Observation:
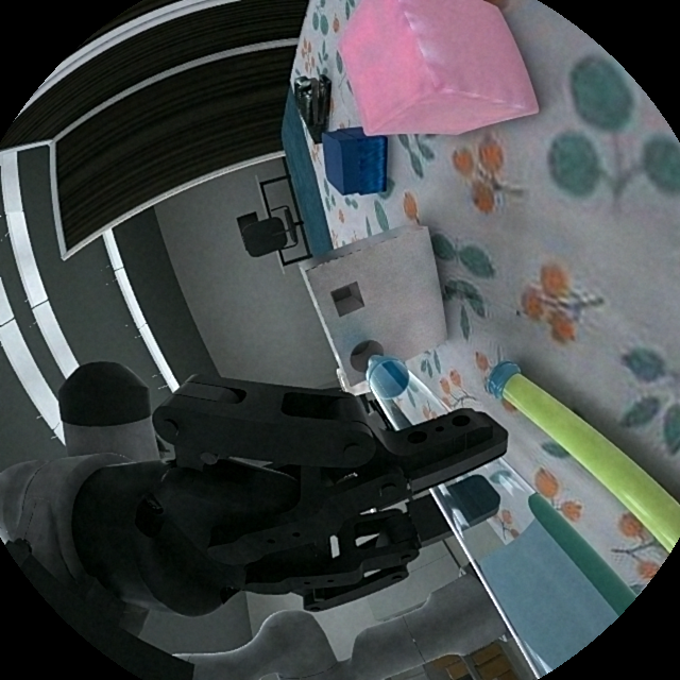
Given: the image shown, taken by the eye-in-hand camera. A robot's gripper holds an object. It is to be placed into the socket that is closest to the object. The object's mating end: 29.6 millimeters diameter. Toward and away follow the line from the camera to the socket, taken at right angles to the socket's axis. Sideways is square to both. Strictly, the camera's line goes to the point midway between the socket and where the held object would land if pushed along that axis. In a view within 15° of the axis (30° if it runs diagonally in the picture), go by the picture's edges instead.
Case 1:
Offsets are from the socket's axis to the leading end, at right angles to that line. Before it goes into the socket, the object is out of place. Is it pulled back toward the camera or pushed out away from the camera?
Pushed out
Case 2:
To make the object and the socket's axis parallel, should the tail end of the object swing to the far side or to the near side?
Far side
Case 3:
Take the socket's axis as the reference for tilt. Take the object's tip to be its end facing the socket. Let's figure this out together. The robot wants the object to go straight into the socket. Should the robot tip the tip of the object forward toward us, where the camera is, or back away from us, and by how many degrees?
Forward toward us, 15 degrees.
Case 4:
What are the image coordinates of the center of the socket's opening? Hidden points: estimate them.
(367, 356)
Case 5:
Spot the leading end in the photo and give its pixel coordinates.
(375, 361)
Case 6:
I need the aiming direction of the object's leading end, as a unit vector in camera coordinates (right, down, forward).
[-0.12, -0.22, 0.97]
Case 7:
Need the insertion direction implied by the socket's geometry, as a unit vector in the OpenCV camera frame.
[-0.27, -0.40, 0.87]
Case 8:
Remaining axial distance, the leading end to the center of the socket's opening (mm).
2 mm
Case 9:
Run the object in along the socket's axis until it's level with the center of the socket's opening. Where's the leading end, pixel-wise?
(374, 360)
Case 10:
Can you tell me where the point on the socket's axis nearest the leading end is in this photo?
(368, 357)
